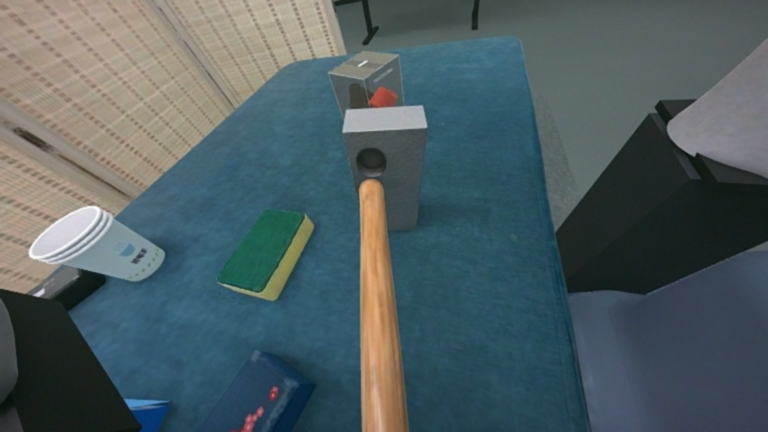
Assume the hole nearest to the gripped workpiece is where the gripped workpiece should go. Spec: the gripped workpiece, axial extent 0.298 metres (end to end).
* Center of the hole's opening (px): (371, 163)
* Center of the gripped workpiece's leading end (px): (371, 190)
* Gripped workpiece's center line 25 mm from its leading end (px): (372, 211)
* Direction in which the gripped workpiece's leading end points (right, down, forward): [-0.08, -0.74, 0.67]
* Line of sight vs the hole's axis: 40°
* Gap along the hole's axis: 2.2 cm
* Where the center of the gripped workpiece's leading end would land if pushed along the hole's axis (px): (372, 172)
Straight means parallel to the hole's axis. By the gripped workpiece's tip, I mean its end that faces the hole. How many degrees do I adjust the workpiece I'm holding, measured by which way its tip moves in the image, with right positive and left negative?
3°
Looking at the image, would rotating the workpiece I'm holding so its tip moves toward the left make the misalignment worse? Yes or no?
Yes
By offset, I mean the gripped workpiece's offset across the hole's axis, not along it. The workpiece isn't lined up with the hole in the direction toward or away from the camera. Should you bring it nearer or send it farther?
Nearer
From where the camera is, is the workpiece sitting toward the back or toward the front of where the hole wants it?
back
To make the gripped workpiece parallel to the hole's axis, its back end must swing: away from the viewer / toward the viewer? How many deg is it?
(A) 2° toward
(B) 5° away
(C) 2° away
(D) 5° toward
B
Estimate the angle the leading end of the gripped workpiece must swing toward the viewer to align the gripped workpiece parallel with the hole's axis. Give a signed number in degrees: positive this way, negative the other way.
5
